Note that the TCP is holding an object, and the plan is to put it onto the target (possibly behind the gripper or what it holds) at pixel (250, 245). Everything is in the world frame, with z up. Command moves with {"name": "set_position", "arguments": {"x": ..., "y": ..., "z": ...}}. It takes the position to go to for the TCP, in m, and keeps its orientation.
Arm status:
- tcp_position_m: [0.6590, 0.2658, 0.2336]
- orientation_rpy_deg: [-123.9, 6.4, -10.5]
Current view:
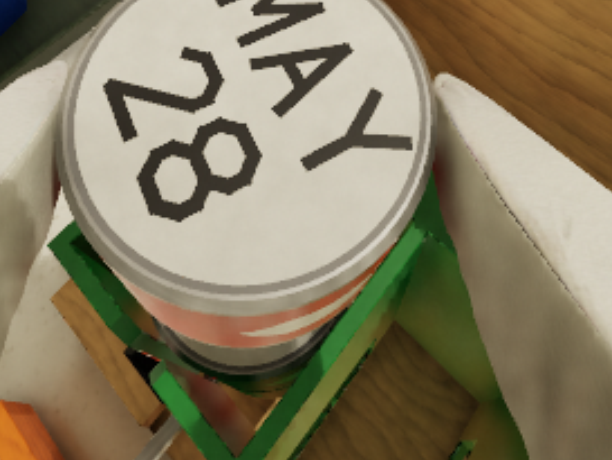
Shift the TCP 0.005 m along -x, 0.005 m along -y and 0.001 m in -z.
{"name": "set_position", "arguments": {"x": 0.6540, "y": 0.2608, "z": 0.2326}}
